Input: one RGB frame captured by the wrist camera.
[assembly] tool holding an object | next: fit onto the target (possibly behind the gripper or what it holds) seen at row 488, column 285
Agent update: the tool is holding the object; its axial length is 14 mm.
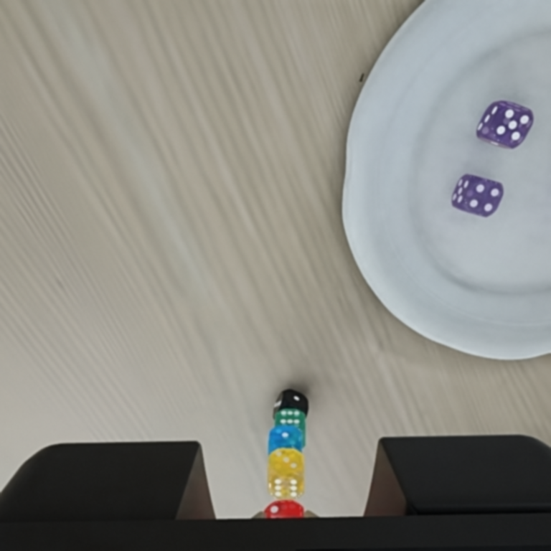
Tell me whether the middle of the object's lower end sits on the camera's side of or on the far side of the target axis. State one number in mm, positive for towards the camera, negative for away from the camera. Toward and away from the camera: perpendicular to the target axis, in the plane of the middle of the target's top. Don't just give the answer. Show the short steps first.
Leading end at x=284, y=512, target at x=285, y=488
Gap along the axis ≈ 10.2 mm
Pushed straight on, it lands at x=285, y=489
Its miss has a component of 1.4 px away from the camera
Scale that way ≈ 2.06 px/mm
Offset = 1.4 / 2.06 = 0.7 mm
=> -0.7
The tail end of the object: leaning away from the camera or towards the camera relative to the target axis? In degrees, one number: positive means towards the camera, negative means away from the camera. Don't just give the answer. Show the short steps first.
Leading end at x=284, y=512
10 mm back along its center line: x=285, y=539
If it were straight, that would be at x=284, y=538
The difference has a component of 0.8 px away from the camera
At about 2.22 px/mm, that's 0.8 / 2.22 = 0.4 mm
Its tail end leans asin(0.4 / 10) = 2° that way, so its leading end points towards the camera
=> -2
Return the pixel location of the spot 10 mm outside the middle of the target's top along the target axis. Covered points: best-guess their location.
x=285, y=510
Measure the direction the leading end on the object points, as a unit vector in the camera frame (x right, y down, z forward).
[0.00, -0.36, 0.93]
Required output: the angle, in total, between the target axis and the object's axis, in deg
3 degrees
